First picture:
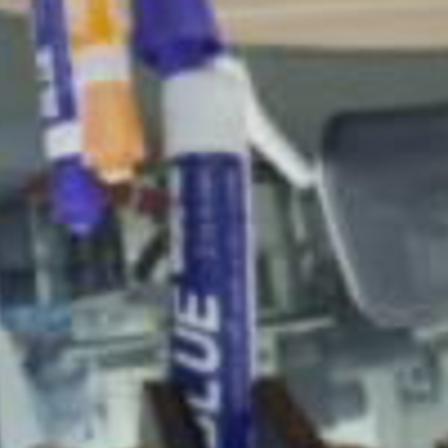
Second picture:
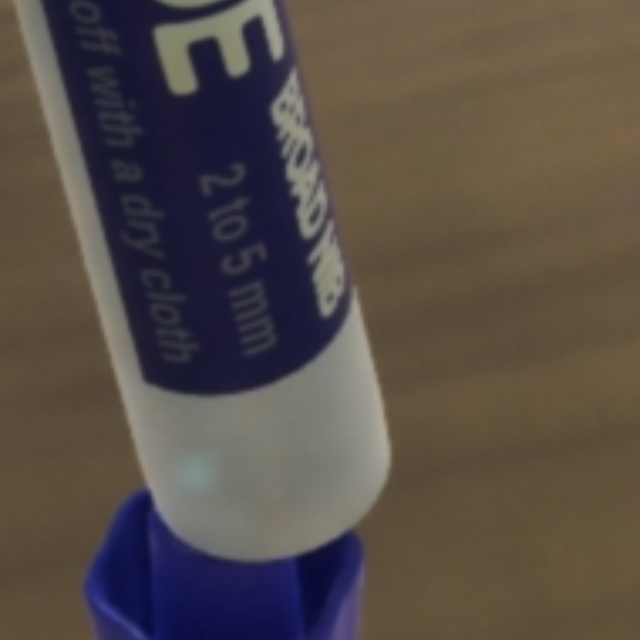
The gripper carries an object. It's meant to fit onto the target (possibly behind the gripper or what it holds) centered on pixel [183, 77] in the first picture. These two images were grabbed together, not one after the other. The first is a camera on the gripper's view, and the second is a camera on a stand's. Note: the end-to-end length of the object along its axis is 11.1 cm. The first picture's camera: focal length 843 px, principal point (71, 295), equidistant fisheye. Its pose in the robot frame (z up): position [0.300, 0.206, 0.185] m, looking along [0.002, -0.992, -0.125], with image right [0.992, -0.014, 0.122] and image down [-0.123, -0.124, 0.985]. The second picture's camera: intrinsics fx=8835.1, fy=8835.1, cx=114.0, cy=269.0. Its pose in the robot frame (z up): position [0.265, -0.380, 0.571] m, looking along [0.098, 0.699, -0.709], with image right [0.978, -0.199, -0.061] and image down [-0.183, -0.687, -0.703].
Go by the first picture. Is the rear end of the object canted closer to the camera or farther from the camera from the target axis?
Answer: Closer
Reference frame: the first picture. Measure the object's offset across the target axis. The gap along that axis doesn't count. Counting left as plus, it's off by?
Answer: -4.1 mm
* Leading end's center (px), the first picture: (203, 84)
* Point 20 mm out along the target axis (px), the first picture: (198, 166)
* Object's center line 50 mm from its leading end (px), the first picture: (210, 320)
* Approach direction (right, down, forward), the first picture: [-0.12, -0.98, 0.12]
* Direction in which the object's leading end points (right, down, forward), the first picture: [0.00, -0.99, 0.13]
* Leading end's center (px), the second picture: (271, 470)
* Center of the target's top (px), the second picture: (219, 510)
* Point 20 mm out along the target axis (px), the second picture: (203, 310)
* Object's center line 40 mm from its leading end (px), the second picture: (168, 74)
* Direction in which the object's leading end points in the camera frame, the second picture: [0.18, 0.68, 0.71]
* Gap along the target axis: 2.2 mm
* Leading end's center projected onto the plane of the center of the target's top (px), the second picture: (272, 492)
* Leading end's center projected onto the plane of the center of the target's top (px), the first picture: (201, 74)
